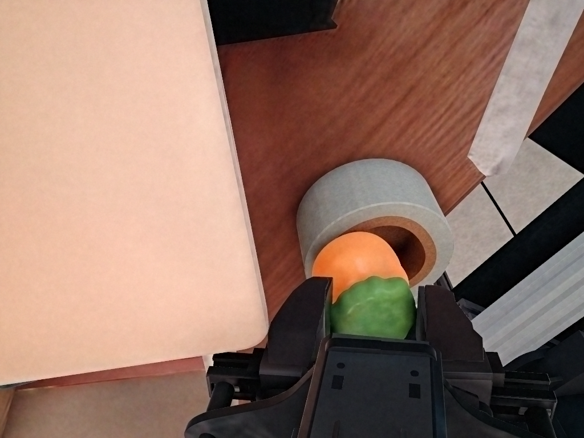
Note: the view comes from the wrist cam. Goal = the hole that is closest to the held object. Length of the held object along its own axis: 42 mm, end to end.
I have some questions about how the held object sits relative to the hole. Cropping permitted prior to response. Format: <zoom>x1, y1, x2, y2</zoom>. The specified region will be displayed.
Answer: <zoom>260, 160, 500, 400</zoom>
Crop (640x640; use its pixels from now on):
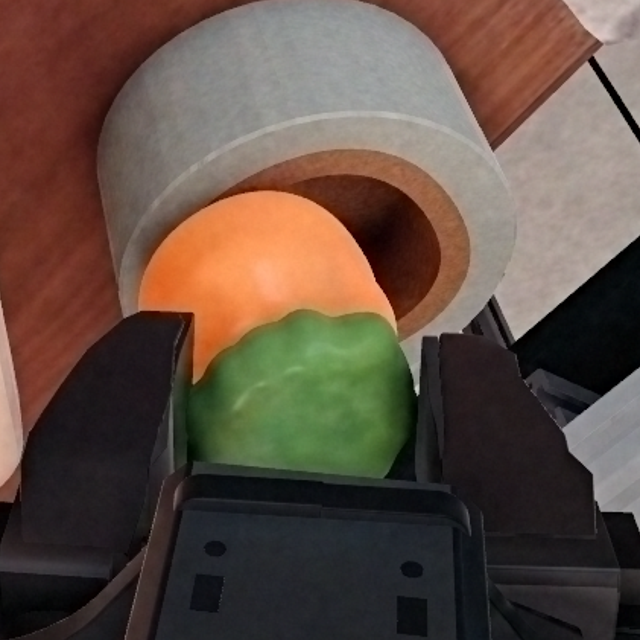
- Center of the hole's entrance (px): [319, 270]
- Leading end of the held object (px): [259, 302]
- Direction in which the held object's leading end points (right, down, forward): [-0.04, -0.34, 0.94]
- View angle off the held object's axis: 27.6 deg
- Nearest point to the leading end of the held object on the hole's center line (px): [331, 307]
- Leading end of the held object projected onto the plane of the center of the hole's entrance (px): [248, 265]

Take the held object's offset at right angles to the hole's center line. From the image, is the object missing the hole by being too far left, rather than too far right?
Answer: Yes

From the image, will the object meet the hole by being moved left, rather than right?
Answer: No

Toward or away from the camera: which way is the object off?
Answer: Toward the camera

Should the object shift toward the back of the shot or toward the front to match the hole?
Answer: Toward the back

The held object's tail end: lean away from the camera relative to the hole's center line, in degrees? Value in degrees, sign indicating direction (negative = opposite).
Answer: -20.7
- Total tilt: 20.9 deg
